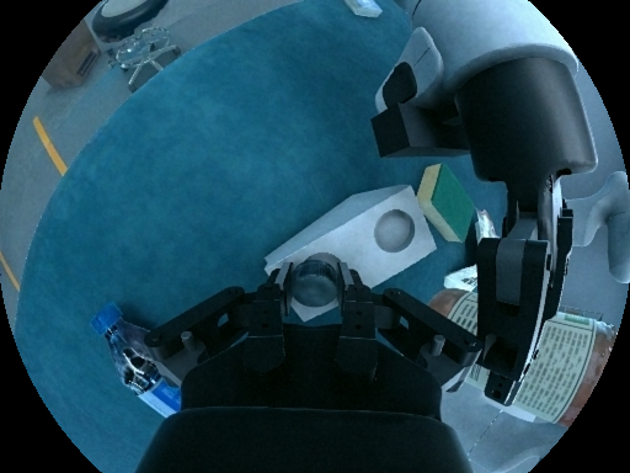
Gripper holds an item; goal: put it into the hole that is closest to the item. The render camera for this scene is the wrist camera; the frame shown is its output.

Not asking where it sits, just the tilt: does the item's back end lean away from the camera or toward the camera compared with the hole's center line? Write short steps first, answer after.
If it were straight, the item would be seen about 26° from end-on
It's seen about 40° from end-on
Its back end leans 40 - 26 = 14° away from the camera, so its leading end points toward the camera
Answer: away

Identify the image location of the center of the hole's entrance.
(322, 273)

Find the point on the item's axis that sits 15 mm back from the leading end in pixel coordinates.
(314, 291)

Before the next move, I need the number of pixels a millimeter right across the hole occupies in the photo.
1.4

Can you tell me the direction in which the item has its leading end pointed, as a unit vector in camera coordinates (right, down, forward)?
[0.02, -0.49, 0.87]

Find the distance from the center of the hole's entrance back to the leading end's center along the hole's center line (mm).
6.3 mm

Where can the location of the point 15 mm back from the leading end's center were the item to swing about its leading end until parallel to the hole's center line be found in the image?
(314, 287)

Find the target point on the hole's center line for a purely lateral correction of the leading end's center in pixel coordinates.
(322, 276)

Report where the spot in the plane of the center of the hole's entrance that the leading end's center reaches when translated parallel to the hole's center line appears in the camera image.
(314, 273)
